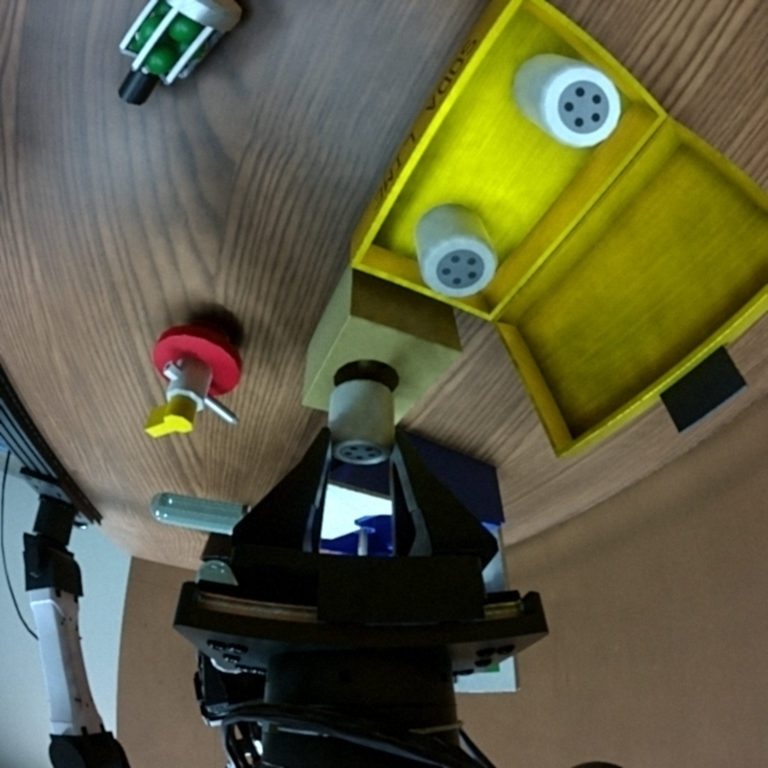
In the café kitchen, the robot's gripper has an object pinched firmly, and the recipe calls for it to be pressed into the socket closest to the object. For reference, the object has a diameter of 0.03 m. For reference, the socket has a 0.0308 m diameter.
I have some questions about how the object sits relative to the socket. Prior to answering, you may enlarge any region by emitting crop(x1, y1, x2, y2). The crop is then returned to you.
crop(290, 340, 450, 500)
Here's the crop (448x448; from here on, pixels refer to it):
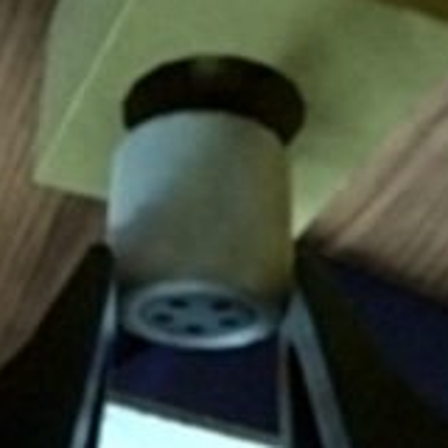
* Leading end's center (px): [204, 154]
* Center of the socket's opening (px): [213, 115]
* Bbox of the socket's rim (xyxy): [121, 54, 305, 168]
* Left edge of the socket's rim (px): [120, 115]
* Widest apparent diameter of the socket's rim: 185 px
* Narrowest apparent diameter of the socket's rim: 114 px
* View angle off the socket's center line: 52°
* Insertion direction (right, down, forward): [-0.03, -0.79, 0.61]
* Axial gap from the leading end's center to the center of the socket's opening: 3.1 mm
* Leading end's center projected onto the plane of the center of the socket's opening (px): [204, 140]
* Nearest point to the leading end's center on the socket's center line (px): [213, 129]
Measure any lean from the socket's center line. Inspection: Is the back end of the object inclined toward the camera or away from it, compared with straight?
The back end is inclined 5° away from the camera.
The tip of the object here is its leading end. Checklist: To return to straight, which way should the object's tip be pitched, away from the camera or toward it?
The tip should be pitched 5° away from the camera.
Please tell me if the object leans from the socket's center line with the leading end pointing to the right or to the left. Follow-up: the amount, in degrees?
Right, 2°
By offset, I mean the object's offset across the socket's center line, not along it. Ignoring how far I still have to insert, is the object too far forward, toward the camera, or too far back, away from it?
It's too far back.
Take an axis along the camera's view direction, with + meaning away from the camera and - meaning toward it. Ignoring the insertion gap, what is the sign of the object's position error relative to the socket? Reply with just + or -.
+
